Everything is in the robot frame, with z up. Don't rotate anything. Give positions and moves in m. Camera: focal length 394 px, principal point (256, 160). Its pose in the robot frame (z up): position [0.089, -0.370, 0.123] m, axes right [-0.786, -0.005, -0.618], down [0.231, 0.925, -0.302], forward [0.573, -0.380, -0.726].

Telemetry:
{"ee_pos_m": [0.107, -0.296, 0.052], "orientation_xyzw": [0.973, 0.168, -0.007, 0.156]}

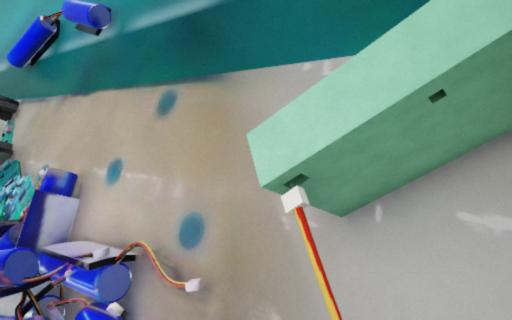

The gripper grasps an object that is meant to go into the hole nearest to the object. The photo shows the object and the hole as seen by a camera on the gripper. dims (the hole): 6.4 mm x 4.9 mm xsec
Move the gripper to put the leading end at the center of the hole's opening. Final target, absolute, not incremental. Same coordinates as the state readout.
[0.108, -0.300, 0.049]
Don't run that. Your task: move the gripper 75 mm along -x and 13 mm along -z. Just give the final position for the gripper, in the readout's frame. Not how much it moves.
[0.032, -0.296, 0.039]
